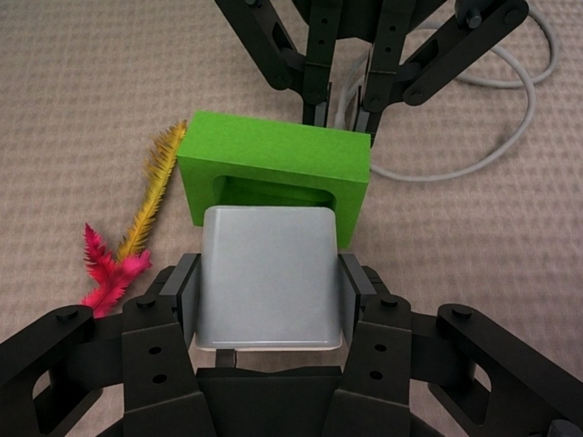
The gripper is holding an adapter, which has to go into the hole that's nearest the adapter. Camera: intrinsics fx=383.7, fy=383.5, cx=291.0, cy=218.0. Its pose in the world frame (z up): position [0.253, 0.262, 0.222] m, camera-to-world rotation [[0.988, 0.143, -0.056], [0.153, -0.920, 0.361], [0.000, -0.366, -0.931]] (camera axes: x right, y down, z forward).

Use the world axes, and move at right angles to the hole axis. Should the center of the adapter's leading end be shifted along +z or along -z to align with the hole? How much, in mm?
-z, 3.3 mm
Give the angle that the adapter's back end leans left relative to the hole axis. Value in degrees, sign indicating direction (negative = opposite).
-11.6
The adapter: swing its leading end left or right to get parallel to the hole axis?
Right
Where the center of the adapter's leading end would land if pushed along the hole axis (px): (274, 200)
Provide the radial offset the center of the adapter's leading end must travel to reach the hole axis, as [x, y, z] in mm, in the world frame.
[-0.3, -1.0, -3.3]
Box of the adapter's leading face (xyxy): [202, 203, 337, 229]
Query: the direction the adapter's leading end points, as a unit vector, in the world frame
[-0.16, 0.99, 0.00]
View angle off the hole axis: 50.8°
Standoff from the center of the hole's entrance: 9.5 mm
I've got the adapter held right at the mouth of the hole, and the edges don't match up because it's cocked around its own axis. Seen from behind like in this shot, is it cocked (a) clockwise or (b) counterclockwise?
a
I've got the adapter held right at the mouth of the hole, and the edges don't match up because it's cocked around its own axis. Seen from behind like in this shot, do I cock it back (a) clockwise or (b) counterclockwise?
b
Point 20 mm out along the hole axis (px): (264, 242)
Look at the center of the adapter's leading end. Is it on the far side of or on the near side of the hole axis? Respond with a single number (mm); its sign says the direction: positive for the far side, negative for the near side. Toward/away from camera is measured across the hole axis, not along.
-3.4
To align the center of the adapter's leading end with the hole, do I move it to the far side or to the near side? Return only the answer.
Far side
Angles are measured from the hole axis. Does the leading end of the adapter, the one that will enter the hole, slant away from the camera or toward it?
toward
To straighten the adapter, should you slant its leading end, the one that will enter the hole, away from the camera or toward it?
away
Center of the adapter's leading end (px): (270, 217)
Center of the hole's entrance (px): (273, 205)
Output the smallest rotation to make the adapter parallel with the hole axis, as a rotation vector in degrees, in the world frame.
[-17, -3, -9]
